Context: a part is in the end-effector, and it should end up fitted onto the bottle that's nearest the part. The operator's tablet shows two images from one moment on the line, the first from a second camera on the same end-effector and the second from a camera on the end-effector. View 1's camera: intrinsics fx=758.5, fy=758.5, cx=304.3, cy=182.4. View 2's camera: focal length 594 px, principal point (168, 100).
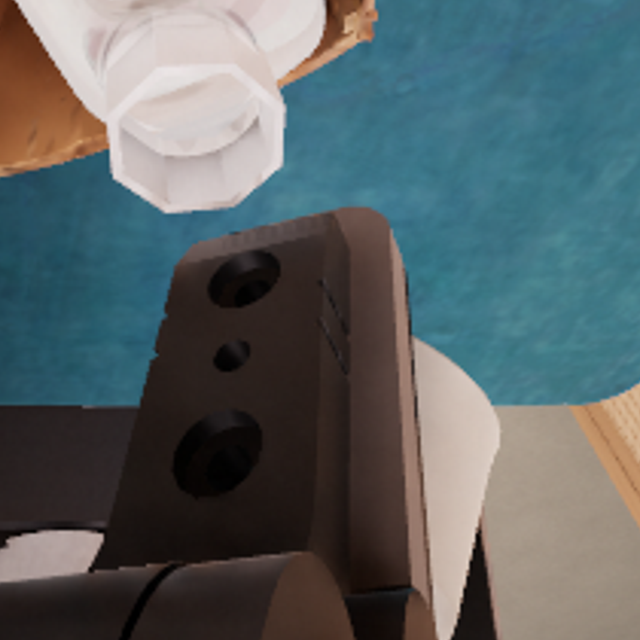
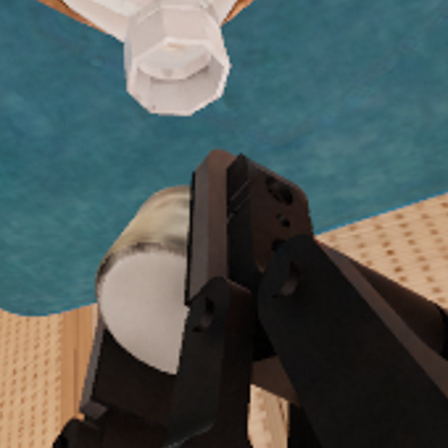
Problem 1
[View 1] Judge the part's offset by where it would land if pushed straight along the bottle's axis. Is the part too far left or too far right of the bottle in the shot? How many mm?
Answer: Right, 11.5 mm

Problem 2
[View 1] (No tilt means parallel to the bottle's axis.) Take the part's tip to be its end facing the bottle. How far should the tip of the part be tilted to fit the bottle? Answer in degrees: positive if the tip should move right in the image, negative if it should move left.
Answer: -34°

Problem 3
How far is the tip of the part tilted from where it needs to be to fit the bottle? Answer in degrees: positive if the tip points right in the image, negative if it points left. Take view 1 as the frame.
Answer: +34°

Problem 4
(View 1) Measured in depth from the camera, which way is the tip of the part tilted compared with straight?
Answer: Toward the camera

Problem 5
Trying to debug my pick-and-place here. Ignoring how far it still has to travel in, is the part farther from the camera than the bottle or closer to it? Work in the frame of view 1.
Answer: Farther
